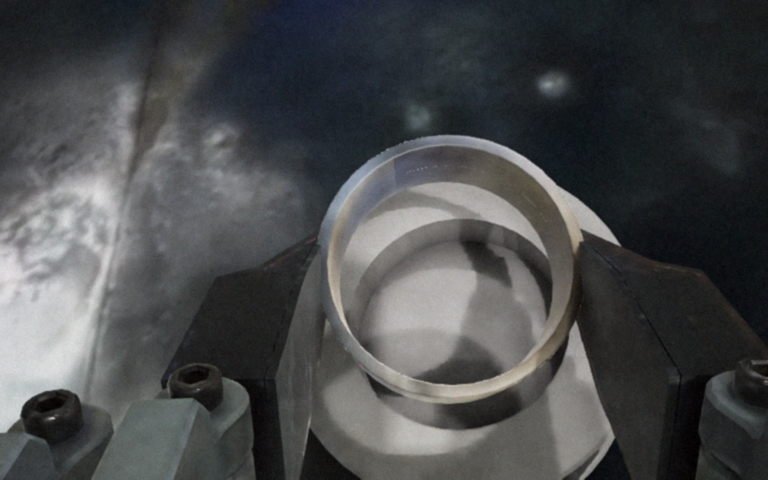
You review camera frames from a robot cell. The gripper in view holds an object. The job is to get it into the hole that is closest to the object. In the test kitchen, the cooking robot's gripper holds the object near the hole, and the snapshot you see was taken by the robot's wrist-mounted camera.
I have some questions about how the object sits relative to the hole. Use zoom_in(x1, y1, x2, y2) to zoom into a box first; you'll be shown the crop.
zoom_in(240, 90, 630, 480)
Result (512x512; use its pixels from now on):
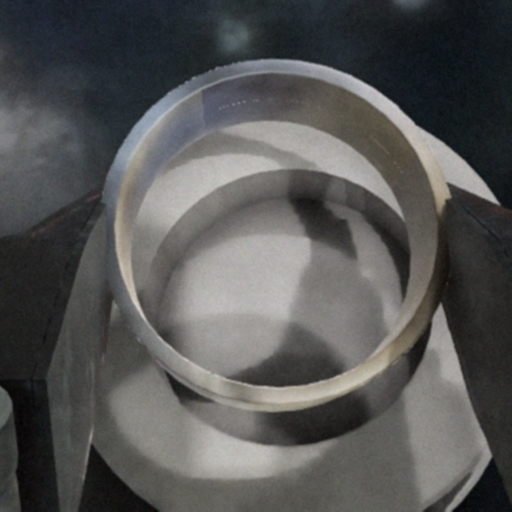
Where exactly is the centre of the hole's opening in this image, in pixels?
x=284, y=299
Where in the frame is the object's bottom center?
x=269, y=254
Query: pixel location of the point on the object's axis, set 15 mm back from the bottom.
x=273, y=231
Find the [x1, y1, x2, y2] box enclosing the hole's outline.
[142, 169, 433, 446]
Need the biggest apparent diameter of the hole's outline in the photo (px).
291 px
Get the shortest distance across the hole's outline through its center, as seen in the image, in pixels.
275 px
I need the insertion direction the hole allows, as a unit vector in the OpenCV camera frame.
[0.19, 0.42, 0.89]
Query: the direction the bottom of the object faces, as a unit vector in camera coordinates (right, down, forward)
[0.04, 0.25, 0.97]
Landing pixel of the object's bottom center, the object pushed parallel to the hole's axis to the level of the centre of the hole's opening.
x=283, y=296
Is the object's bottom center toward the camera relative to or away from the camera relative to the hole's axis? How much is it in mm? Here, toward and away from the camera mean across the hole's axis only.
away, 0.5 mm
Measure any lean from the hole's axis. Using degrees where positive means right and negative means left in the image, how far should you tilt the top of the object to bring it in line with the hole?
-5°
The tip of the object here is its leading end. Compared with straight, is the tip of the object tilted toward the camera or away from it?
The tip is tilted 13° away from the camera.
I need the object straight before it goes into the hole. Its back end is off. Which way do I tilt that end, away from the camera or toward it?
Away from the camera.
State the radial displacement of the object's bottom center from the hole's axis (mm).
0.5 mm
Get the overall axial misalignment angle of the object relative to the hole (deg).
14 deg
